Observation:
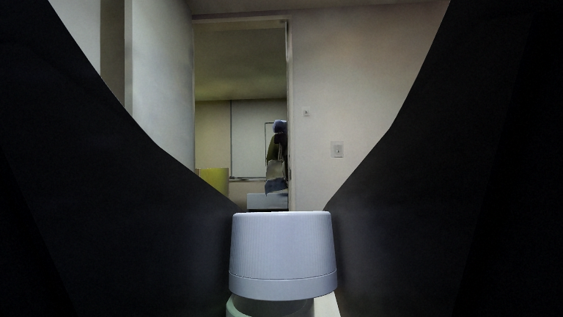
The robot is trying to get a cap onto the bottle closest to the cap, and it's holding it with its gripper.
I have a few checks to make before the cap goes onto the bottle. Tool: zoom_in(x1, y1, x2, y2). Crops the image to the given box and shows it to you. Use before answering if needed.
zoom_in(190, 117, 390, 317)
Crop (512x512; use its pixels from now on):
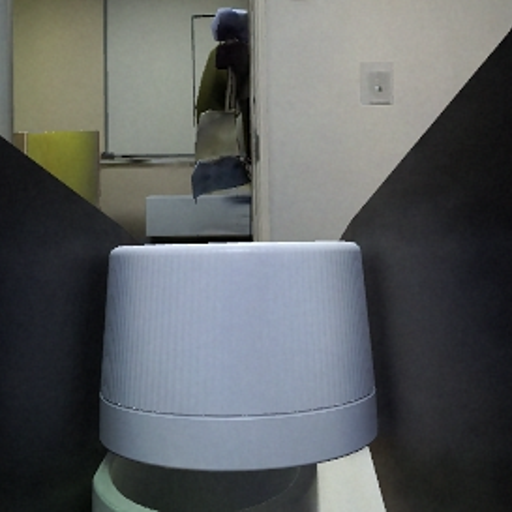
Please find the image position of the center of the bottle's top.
(205, 460)
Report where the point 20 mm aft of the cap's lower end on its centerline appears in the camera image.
(235, 249)
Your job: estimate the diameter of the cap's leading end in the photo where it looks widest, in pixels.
278 px
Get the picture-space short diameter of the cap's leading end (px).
72 px
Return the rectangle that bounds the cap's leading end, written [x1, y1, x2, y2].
[99, 400, 377, 473]
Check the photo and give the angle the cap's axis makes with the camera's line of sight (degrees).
77 degrees
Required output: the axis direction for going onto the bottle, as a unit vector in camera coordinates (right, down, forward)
[0.02, 1.00, -0.03]
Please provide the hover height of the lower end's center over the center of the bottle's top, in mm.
3.3 mm
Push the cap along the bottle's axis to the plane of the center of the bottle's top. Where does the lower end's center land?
(239, 459)
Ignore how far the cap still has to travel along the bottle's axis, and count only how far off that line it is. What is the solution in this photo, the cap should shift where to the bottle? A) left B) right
A
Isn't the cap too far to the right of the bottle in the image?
Yes
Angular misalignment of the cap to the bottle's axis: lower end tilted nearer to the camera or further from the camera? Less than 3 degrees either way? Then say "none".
nearer
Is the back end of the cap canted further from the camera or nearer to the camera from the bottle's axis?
further
